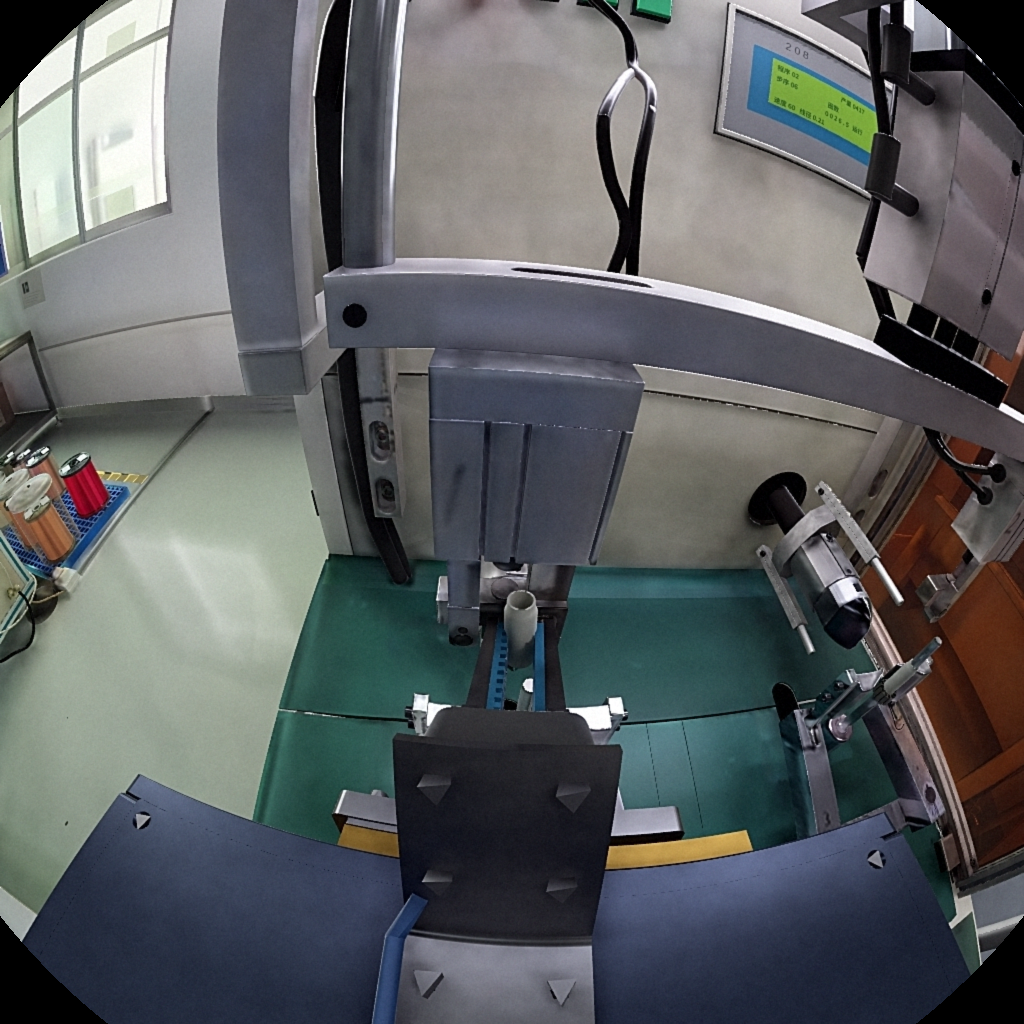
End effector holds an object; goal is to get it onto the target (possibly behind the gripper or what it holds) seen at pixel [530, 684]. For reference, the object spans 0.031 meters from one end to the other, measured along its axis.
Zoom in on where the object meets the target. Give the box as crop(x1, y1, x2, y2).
crop(440, 600, 580, 740)
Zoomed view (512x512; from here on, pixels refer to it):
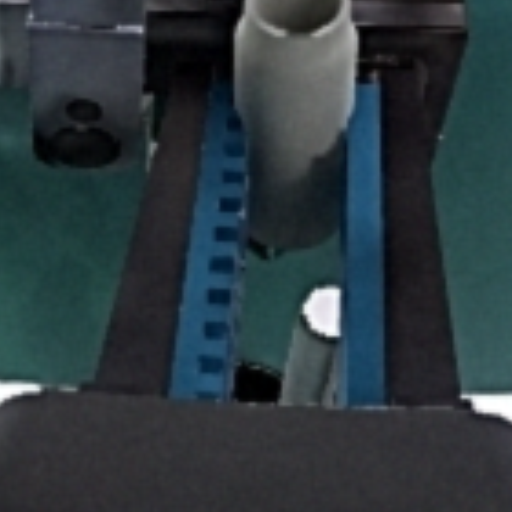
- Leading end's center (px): (290, 210)
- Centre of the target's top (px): (332, 310)
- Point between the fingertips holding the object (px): (293, 143)
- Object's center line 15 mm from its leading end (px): (293, 114)
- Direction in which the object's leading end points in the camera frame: [-0.01, 0.83, 0.56]
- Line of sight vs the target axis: 28 degrees
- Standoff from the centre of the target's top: 21 mm
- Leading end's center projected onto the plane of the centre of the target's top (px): (273, 303)
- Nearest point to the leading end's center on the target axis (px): (355, 217)
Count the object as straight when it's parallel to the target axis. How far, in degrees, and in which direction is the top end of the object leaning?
5° to the left
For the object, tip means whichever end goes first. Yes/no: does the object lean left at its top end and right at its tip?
yes
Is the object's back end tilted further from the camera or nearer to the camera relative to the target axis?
Further
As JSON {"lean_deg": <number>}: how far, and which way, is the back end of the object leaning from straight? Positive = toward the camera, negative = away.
{"lean_deg": -5}
